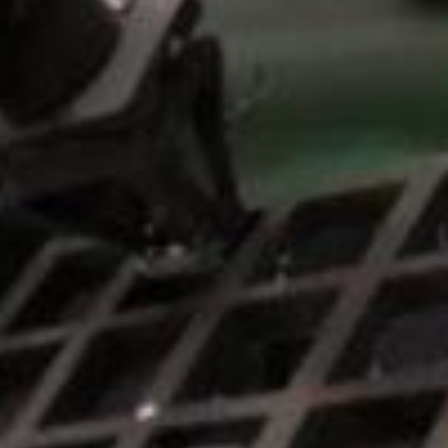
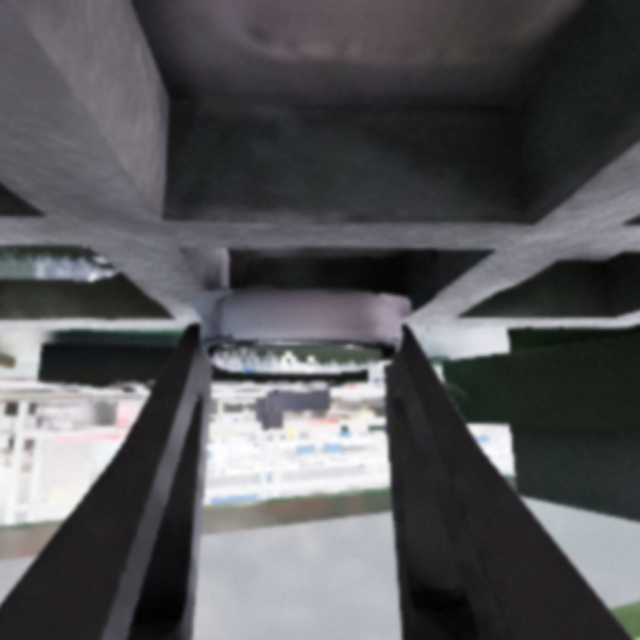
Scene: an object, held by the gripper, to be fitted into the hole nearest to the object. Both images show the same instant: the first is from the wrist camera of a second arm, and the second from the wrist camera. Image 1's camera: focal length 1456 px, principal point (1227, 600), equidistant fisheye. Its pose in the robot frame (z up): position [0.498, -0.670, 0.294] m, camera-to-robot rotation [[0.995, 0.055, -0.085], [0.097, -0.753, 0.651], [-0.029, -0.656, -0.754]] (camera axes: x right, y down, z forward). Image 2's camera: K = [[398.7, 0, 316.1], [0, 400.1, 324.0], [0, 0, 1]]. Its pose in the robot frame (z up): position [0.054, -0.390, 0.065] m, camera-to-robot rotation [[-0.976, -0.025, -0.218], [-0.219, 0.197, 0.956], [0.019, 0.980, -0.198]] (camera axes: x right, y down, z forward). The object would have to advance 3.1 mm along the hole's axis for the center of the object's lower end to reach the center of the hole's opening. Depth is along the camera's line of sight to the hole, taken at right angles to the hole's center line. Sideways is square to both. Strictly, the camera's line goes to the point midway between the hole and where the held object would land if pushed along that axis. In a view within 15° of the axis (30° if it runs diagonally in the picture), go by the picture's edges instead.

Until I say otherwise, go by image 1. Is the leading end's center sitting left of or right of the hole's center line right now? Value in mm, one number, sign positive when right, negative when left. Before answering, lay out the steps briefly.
Leading end at (199, 250), hole at (189, 259)
Gap along the axis ≈ 3.1 mm
Pushed straight in, it lands at (202, 256)
Its miss has a component of 13.2 px right
Scale that way ≈ 2.36 px/mm
Offset = 13.2 / 2.36 = 5.6 mm
So: 5.6

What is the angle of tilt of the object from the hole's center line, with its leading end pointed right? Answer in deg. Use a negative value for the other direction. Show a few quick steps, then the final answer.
Leading end at (199, 250)
10 mm back along its center line: (188, 231)
If it were straight, that would be at (189, 230)
The difference has a component of 1.3 px left
At about 2.4 px/mm, that's 1.3 / 2.4 = 0.5 mm
Its rear end leans asin(0.5 / 10) = 3° that way, so its leading end points right
So: 3

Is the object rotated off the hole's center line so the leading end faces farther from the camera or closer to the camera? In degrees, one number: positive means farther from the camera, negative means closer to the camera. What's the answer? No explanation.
3
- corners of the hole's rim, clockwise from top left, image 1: (169, 229), (271, 205), (212, 293), (107, 316)
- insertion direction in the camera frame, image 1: [0.03, 0.66, 0.75]
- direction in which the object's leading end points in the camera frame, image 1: [0.02, 0.60, 0.80]
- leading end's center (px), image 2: (299, 306)
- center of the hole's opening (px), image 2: (326, 293)
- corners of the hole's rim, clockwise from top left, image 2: (173, 247), (499, 248), (408, 317), (228, 319)
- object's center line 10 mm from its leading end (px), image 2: (300, 344)
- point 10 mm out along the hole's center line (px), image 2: (327, 332)
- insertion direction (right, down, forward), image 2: [-0.02, -0.98, 0.20]
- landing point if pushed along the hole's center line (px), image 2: (299, 294)

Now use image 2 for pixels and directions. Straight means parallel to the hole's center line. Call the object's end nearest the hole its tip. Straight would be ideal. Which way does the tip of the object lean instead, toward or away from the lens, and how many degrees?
Away from the lens, 4°

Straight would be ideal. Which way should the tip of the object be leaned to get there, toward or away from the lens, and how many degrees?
Toward the lens, 4°
